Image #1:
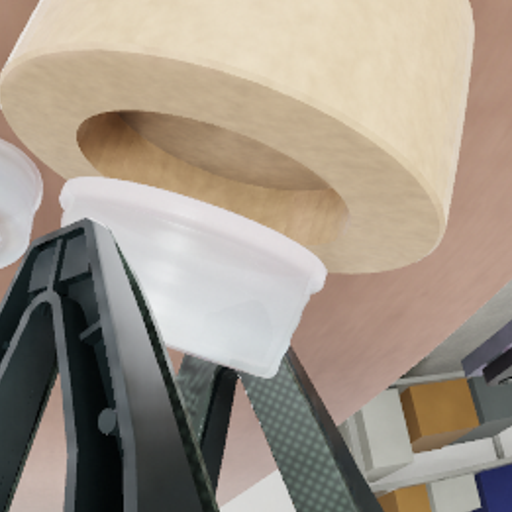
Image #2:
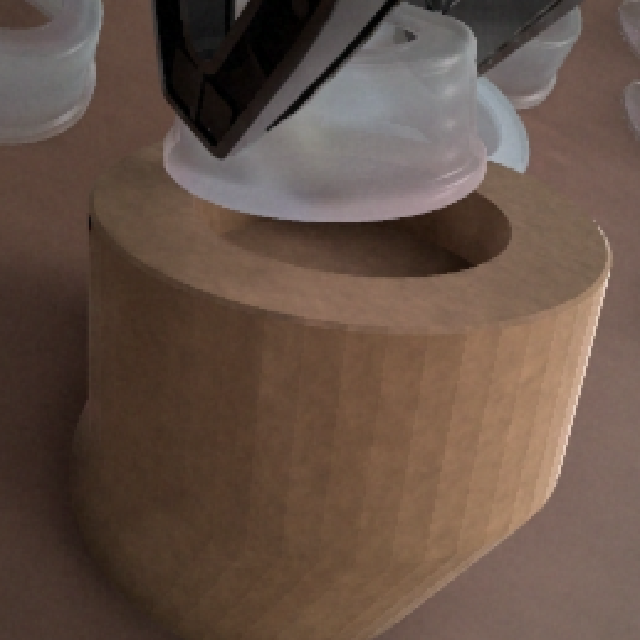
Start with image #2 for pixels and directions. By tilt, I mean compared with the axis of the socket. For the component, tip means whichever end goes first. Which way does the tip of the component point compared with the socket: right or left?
Right
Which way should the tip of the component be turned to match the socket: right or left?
Left
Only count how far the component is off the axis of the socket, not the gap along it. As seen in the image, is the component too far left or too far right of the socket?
Too far left
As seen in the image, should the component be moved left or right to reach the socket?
Right
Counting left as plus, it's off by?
4.6 mm
